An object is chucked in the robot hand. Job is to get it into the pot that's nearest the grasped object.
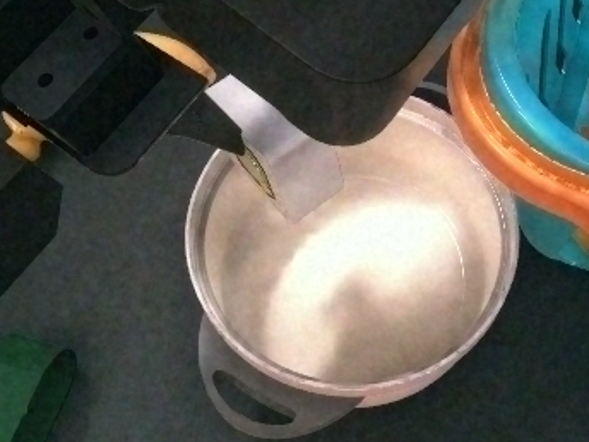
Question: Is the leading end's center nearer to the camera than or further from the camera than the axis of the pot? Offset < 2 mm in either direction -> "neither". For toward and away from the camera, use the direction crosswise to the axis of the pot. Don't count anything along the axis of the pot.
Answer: Further
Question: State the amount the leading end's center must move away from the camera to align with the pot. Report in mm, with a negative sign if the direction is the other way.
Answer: -12.3
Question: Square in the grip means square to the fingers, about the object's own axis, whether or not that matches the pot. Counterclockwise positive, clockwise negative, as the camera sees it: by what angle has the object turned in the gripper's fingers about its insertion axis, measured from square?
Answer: -12°
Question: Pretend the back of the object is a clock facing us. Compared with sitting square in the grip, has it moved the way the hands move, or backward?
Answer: It has moved the way the hands move, 12°.
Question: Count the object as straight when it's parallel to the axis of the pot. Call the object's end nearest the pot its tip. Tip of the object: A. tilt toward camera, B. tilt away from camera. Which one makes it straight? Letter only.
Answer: B
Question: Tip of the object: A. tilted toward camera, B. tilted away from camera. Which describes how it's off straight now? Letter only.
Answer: A
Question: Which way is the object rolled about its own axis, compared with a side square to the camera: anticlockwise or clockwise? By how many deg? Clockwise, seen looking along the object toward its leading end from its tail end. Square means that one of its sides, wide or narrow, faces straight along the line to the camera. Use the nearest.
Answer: 19° anticlockwise
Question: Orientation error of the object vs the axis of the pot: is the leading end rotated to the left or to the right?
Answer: Right
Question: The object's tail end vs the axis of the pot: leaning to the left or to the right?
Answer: Left
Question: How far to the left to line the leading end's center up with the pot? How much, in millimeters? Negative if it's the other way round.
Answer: -21.4
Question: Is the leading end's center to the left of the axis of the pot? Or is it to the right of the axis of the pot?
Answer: Left
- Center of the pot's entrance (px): (354, 221)
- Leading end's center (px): (287, 174)
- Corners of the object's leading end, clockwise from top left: (231, 159), (281, 125), (345, 189), (293, 227)
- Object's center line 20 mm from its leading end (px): (274, 138)
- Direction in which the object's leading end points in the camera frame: [0.08, 0.55, 0.83]
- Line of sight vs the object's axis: 36°
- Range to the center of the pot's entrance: 26.0 cm
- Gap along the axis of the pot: 15.1 mm
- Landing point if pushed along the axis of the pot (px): (290, 195)
